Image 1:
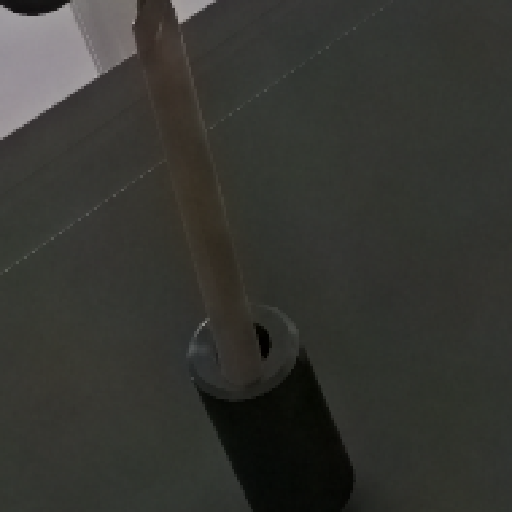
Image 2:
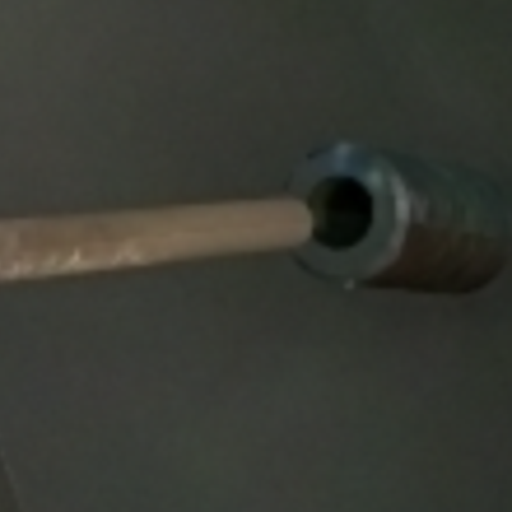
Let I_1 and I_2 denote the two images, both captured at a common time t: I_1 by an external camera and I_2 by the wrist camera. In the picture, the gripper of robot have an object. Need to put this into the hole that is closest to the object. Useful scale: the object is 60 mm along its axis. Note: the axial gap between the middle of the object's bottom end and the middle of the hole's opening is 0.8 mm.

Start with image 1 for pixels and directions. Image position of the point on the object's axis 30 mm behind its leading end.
(157, 29)
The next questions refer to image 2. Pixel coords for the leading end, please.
(291, 222)
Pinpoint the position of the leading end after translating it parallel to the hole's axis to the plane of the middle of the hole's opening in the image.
(298, 223)
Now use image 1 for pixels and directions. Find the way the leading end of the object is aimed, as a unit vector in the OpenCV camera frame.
[0.16, 0.56, 0.81]
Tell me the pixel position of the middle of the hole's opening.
(241, 347)
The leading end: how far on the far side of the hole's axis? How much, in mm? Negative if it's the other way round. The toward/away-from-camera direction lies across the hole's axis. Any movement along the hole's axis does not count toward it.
-2.1
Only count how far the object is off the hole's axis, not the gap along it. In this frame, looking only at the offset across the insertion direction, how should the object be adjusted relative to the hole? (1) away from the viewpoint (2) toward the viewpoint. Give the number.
1
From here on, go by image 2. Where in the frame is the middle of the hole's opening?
(339, 212)
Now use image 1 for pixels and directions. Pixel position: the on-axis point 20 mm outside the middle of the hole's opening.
(149, 134)
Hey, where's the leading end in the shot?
(243, 369)
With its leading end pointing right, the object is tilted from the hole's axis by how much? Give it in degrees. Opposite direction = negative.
-5.3
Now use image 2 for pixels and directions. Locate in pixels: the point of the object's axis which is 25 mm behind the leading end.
(36, 248)
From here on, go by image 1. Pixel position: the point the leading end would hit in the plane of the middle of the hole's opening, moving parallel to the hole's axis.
(246, 377)
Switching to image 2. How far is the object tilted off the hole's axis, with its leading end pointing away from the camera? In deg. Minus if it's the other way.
1.4
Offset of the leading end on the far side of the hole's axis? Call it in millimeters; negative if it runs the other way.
1.9
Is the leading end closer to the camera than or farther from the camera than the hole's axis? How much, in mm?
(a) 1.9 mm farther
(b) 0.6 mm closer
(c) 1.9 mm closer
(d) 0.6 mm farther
a
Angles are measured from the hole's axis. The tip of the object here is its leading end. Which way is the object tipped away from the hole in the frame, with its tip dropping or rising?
rising
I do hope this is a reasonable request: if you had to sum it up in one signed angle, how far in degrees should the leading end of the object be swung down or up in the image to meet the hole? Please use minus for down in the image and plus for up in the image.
-5.4°
